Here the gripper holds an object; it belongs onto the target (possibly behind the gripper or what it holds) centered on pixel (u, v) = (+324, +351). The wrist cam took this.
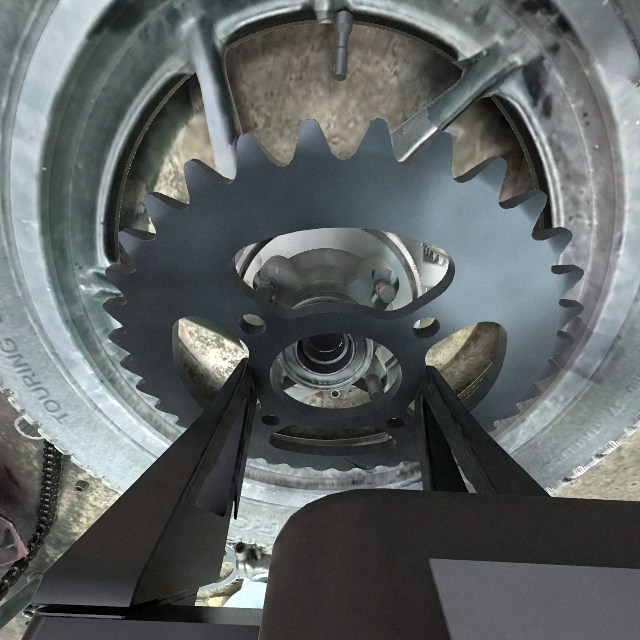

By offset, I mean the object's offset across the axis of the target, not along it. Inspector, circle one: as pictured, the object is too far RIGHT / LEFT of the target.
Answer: Right
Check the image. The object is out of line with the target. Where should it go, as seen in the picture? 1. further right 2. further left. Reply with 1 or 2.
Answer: 2
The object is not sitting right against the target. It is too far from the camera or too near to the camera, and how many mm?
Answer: Too near to the camera, by 3.7 mm.
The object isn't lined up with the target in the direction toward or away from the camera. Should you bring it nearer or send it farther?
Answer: Farther
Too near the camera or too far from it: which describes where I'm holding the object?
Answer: Too near the camera.
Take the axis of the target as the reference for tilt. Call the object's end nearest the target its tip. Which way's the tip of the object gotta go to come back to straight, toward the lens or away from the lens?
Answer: Away
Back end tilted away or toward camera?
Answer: away
